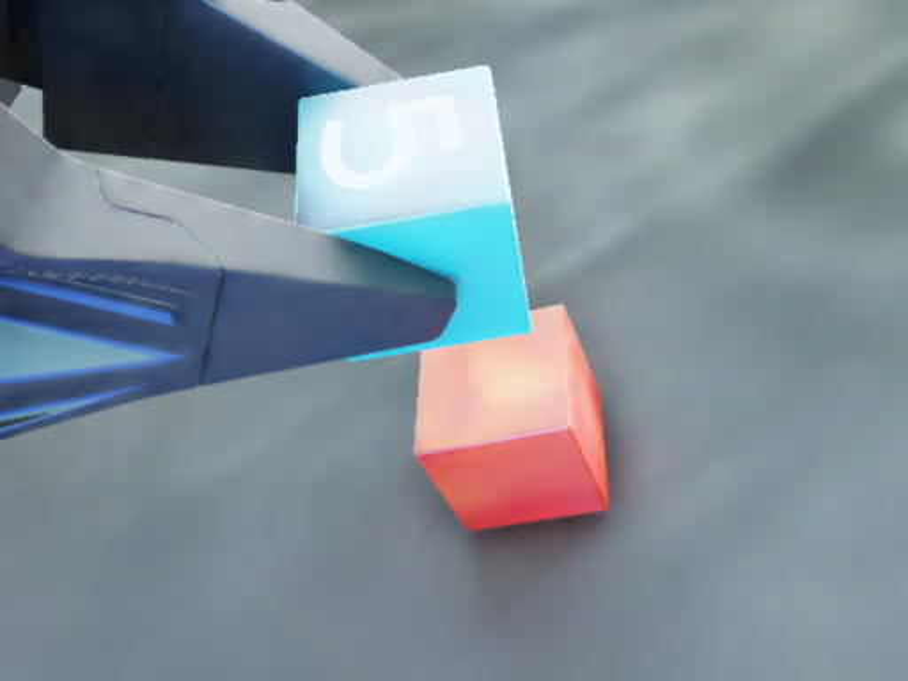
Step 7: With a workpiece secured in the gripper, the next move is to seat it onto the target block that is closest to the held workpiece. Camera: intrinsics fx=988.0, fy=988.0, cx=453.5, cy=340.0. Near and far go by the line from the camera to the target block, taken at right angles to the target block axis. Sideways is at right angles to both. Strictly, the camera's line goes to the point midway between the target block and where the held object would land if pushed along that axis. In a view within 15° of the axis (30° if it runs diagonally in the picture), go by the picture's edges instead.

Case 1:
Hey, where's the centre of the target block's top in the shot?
[490, 376]
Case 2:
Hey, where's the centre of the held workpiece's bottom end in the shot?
[433, 279]
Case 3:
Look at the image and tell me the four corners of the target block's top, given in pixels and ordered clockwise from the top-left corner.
[420, 331], [564, 301], [571, 428], [411, 456]
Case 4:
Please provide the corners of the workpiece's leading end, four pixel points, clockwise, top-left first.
[345, 229], [511, 201], [532, 334], [346, 364]
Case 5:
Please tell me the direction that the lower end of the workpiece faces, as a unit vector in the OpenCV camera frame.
[0.16, 0.60, 0.79]
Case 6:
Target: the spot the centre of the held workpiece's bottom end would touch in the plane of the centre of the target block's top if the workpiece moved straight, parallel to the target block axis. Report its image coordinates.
[489, 383]
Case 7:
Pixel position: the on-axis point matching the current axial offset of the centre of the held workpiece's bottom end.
[434, 271]
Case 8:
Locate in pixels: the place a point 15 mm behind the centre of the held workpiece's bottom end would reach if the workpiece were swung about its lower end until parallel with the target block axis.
[399, 216]
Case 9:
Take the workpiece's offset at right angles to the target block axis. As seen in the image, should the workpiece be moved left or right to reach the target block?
Right
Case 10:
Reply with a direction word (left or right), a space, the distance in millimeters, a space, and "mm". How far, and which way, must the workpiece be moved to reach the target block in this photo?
right 0.8 mm
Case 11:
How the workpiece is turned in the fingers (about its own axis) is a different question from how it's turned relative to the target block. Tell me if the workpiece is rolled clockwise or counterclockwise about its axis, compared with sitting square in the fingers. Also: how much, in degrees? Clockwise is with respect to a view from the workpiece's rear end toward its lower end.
8 degrees counterclockwise
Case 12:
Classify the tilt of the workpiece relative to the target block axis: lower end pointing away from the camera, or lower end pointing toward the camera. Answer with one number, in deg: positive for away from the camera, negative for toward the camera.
7
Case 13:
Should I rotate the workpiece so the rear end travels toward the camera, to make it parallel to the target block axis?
No
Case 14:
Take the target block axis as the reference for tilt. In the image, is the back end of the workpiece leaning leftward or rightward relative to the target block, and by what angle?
Rightward, 9°
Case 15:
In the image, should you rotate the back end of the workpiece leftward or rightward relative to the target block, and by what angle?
Leftward, 9°
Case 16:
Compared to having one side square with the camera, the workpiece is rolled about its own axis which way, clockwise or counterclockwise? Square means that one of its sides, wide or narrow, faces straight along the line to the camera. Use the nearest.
Clockwise
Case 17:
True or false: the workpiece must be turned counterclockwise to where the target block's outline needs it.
False
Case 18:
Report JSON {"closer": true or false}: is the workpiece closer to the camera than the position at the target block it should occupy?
{"closer": true}
